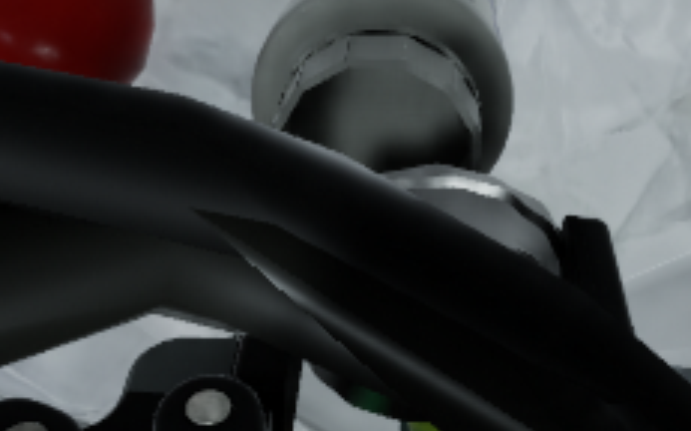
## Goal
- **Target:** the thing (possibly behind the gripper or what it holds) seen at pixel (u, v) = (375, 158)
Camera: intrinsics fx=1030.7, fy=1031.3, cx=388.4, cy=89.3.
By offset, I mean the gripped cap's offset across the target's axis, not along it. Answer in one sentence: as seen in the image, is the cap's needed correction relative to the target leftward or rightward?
Its needed correction is leftward.

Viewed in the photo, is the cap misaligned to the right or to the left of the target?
Right

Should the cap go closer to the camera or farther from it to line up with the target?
Closer

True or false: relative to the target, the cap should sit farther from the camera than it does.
False

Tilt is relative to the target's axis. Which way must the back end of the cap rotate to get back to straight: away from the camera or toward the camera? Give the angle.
Toward the camera, 16°
